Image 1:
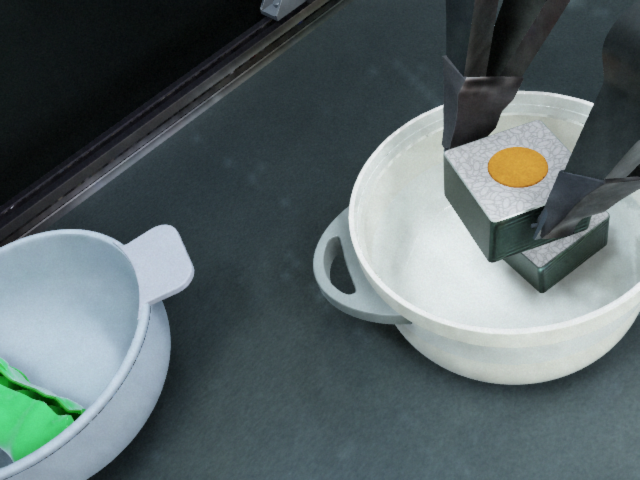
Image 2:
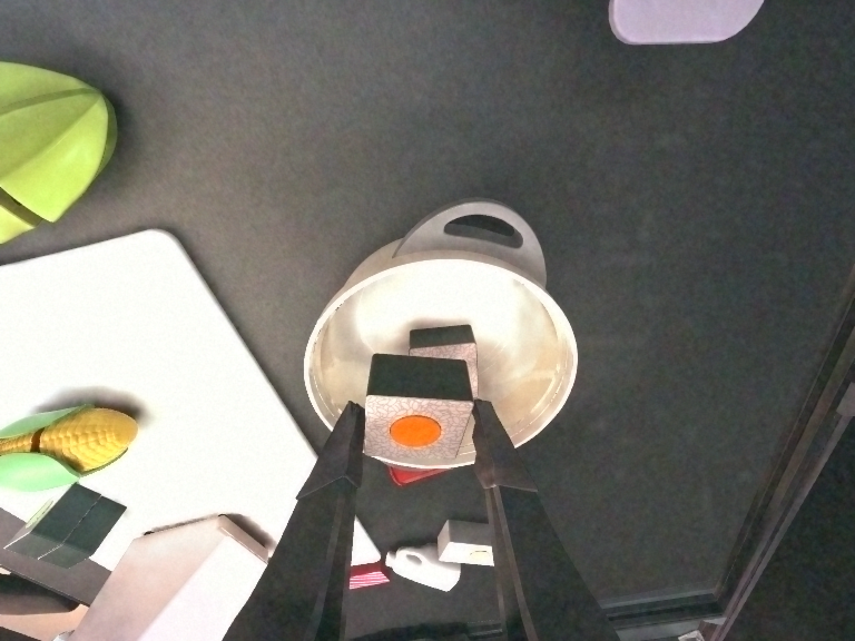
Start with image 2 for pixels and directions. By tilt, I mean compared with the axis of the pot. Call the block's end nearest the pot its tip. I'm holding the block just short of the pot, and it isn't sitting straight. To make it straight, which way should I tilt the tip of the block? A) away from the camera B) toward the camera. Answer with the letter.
A
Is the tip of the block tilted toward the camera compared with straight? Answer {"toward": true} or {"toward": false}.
{"toward": true}
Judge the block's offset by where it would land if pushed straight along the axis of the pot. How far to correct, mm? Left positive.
-11.1 mm
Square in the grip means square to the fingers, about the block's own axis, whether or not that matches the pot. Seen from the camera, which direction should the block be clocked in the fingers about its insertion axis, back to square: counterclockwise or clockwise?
counterclockwise
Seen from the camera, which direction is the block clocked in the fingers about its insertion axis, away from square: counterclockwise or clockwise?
clockwise
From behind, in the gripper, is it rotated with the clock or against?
with
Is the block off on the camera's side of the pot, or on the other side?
the camera's side
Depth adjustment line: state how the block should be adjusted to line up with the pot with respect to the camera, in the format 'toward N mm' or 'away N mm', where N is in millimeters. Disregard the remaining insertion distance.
away 3.8 mm
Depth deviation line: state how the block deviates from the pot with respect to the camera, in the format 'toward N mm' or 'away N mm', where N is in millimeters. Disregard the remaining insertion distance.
toward 3.8 mm
